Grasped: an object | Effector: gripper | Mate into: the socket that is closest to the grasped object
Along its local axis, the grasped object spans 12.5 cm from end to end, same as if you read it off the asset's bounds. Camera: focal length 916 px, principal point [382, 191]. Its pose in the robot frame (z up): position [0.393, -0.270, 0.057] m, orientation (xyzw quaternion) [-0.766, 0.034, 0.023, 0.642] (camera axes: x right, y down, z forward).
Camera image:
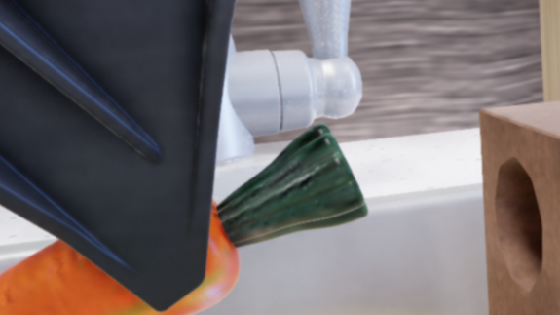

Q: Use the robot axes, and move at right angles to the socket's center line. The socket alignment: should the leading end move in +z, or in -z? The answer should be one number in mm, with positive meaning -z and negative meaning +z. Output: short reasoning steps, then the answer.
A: Move down in the image ≈ 16.9 mm, along [0.04, -0.19, -0.98]
Move away from the camera ≈ -10.5 mm, along [-0.19, 0.96, -0.19]
z: 16.9 × -0.98 + -10.5 × -0.19 = -14.6 mm
Answer: 14.6
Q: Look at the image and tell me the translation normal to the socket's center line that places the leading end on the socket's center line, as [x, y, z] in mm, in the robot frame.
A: [2.6, -13.2, -14.6]
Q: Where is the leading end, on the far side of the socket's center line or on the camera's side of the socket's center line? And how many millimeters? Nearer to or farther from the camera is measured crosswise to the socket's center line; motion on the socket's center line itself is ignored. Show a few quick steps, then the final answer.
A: Leading end at [349, 166], socket at [517, 223]
Gap along the axis ≈ 33.8 mm
Pushed straight in, it lands at [493, 150]
Its miss has a component of 15.3 px away from the camera
Scale that way ≈ 1.46 px/mm
Offset = 15.3 / 1.46 = 10.5 mm
Answer: Far side, 10.5 mm
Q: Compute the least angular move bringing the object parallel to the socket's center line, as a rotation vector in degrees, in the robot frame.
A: [-4, 20, 6]
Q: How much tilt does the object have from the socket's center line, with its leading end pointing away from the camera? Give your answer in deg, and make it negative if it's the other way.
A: -10
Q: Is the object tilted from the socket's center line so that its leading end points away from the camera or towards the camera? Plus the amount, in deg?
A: Towards, 10 degrees
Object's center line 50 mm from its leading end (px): [145, 262]
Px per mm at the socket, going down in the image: 4.6
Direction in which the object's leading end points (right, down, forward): [0.90, -0.42, 0.03]
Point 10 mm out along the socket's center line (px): [473, 229]
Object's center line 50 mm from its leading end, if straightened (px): [118, 192]
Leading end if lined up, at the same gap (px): [366, 243]
